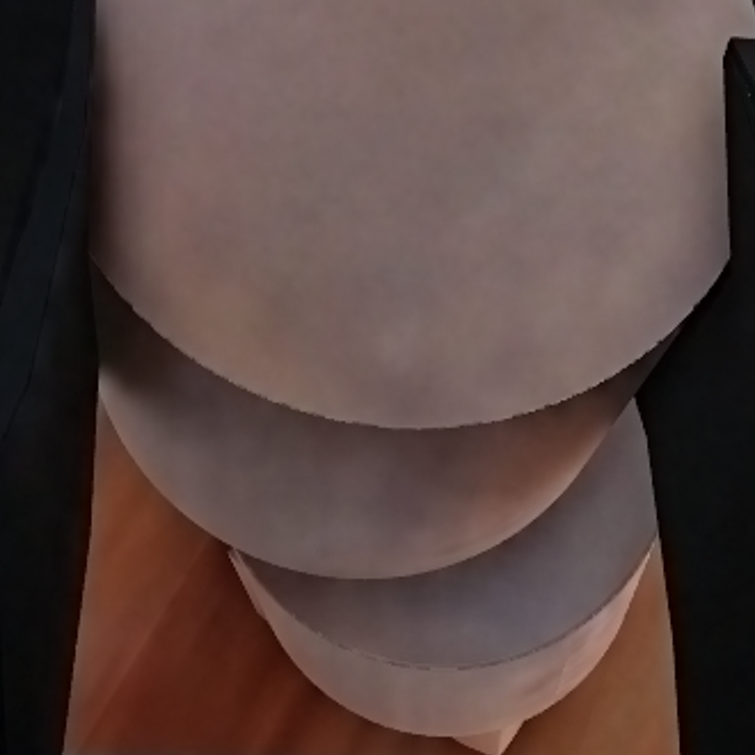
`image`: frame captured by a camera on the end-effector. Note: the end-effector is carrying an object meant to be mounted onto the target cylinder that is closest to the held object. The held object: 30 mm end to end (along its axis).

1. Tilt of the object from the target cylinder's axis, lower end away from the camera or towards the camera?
Away
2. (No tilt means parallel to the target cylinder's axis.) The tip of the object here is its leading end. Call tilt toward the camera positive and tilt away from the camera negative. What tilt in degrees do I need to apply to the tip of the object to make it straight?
+1.5°
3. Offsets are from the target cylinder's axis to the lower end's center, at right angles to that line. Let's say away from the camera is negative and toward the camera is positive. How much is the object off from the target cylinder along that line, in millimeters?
-1.2 mm
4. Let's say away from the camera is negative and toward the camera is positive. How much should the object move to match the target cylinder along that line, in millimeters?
+1.2 mm
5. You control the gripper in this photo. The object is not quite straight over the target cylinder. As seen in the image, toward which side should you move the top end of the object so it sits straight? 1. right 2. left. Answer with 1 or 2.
2
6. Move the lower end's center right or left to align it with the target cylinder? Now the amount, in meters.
Right, 0.0040 m
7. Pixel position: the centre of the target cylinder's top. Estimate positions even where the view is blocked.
[439, 419]
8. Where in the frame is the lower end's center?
[358, 295]
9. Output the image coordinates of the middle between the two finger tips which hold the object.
[384, 92]
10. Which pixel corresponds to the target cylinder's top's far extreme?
[418, 195]
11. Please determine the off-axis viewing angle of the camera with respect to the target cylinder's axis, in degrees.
15.2 degrees
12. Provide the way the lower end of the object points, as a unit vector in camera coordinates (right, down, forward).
[-0.05, 0.48, 0.87]
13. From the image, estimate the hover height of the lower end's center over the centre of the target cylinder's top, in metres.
0.0208 m
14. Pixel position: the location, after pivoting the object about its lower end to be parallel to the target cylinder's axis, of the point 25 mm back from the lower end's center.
[331, 98]
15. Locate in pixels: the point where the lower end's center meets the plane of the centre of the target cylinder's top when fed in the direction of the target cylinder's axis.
[373, 405]
